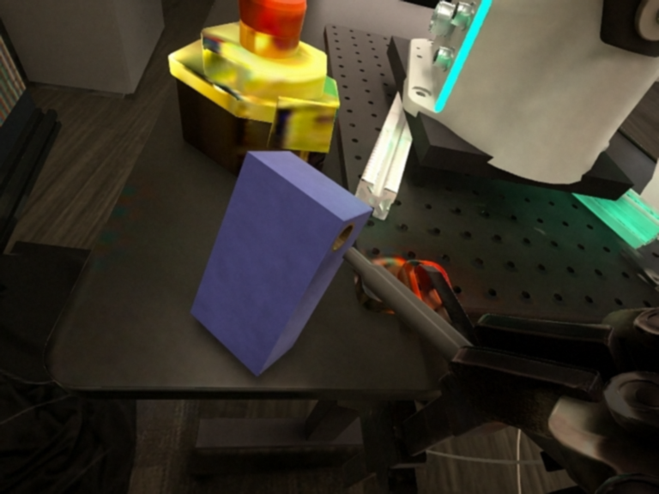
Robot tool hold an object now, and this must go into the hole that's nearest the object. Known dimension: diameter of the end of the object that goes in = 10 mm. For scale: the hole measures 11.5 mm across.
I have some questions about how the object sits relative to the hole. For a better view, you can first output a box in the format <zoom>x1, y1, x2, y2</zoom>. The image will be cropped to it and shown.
<zoom>310, 180, 440, 310</zoom>
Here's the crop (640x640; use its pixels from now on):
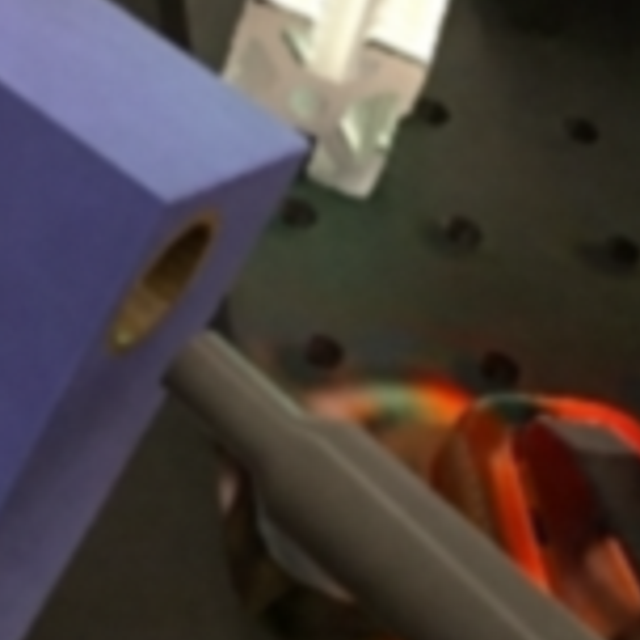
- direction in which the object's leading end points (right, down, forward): [-0.69, -0.63, 0.35]
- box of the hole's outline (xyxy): [117, 222, 210, 343]

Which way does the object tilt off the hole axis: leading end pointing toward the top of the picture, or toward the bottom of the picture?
up

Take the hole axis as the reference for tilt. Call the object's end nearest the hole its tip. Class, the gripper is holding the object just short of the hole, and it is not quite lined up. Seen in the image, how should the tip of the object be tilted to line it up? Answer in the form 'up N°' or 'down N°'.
down 5°
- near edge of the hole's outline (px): [149, 270]

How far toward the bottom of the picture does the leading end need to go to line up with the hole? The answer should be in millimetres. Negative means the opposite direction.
-3.7

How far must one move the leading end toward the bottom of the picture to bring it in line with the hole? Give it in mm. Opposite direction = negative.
-3.7

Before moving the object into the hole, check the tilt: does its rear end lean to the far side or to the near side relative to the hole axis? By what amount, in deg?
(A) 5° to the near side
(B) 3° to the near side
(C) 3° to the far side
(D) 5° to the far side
A

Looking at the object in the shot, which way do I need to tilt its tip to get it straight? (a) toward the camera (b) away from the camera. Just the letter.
a
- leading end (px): [187, 359]
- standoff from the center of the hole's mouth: 4.6 mm
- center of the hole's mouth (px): [164, 283]
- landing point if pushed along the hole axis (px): [142, 325]
